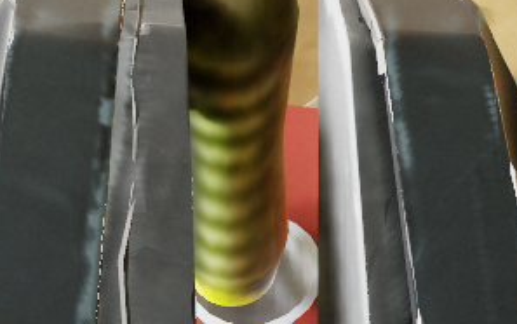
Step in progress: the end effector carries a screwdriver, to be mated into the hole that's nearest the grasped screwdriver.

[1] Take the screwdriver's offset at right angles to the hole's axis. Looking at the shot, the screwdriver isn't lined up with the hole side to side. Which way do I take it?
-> Right
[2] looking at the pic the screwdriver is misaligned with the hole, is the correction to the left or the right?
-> to the right
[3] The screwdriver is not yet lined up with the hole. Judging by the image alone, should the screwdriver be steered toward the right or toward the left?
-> Toward the right
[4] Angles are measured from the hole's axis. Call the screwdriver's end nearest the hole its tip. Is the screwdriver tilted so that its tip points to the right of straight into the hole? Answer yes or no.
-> no
